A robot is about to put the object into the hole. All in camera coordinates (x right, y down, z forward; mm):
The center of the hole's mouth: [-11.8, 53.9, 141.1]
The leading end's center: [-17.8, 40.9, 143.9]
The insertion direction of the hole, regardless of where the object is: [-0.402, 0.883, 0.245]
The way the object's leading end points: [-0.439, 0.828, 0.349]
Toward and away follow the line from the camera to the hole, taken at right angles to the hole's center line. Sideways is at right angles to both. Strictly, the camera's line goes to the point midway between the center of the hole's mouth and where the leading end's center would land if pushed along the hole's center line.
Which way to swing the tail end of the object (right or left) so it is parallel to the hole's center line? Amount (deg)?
3.6° left
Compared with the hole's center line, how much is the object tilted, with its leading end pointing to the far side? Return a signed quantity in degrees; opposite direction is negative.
+6.1
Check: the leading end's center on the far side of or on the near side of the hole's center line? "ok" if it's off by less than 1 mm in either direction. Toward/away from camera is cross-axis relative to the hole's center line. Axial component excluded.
far side
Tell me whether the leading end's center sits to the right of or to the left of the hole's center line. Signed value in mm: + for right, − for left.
-11.1
